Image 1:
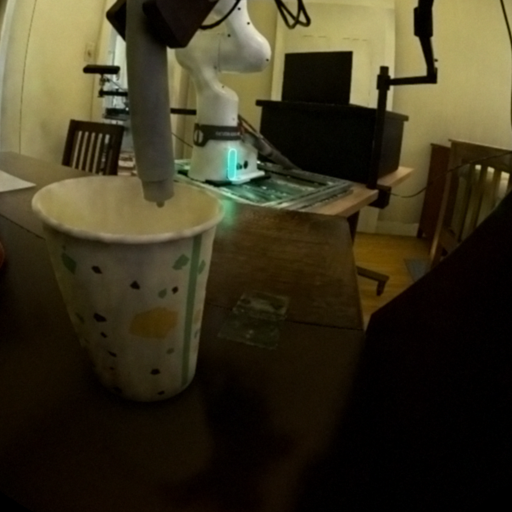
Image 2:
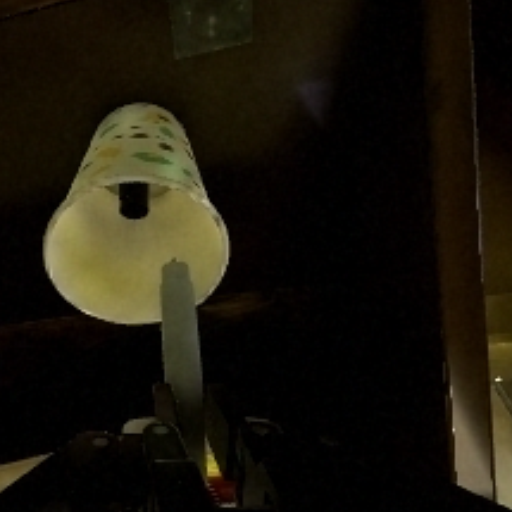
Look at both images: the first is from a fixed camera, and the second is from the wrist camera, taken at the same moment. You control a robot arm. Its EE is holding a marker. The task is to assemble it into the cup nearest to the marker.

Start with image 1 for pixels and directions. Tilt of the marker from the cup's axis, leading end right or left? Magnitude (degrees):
9° right
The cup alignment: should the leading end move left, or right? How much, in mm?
15 mm left
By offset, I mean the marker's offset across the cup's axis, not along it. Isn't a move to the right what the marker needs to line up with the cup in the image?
No
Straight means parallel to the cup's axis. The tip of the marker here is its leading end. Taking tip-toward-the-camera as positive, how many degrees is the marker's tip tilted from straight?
-11 degrees
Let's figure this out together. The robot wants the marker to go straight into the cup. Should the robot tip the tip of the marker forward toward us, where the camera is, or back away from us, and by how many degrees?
Forward toward us, 11 degrees.
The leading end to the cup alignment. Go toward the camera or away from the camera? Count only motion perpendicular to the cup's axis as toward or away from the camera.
Away
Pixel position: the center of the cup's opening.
(128, 199)
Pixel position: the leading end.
(160, 207)
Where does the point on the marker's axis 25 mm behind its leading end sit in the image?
(153, 152)
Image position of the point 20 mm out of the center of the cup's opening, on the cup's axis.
(128, 155)
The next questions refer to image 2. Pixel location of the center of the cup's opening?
(136, 262)
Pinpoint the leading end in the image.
(174, 258)
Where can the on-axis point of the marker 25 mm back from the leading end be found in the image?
(177, 304)
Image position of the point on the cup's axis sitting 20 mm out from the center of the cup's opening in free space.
(135, 291)
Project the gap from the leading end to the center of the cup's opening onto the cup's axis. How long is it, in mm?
0 mm
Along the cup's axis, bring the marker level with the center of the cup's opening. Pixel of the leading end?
(174, 258)
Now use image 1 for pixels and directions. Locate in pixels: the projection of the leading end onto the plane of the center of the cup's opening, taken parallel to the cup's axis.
(160, 207)
